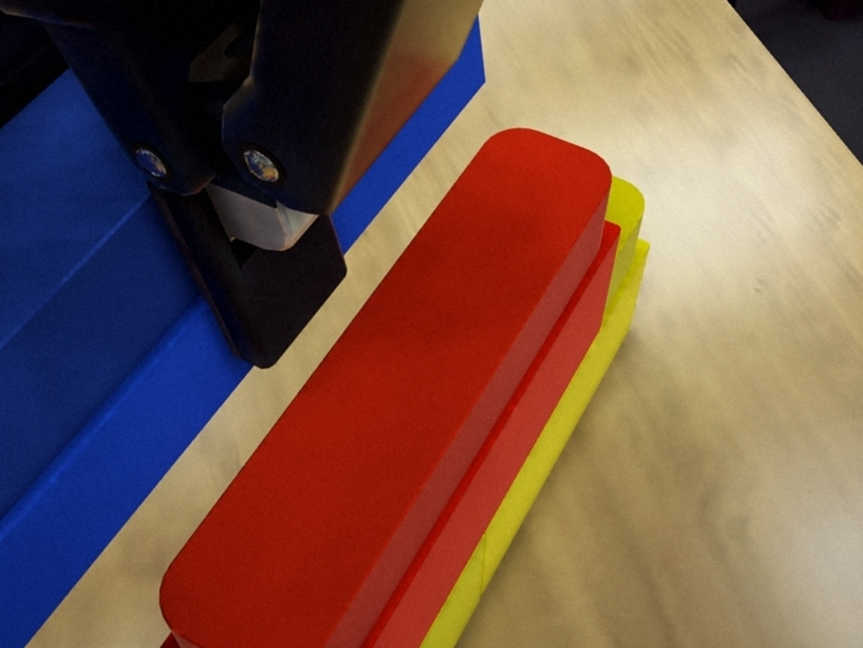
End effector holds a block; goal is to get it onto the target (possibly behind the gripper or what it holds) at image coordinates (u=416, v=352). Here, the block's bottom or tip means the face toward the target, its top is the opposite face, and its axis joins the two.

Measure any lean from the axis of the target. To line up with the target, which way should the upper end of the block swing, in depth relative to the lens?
Toward the lens
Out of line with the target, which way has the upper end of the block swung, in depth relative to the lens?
Away from the lens
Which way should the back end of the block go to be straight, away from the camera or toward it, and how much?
Toward the camera, 2 degrees.
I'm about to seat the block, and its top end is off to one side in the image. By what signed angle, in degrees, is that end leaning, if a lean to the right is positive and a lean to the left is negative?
-7°
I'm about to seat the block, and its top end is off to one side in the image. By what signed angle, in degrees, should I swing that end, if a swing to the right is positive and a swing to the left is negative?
7°
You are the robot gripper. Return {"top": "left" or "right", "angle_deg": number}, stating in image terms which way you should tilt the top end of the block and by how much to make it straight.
{"top": "right", "angle_deg": 7}
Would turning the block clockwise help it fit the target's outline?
No.
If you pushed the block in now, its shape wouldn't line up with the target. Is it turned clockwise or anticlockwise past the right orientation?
It's turned clockwise past it.
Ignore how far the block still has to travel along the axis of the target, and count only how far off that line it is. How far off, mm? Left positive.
32.8 mm
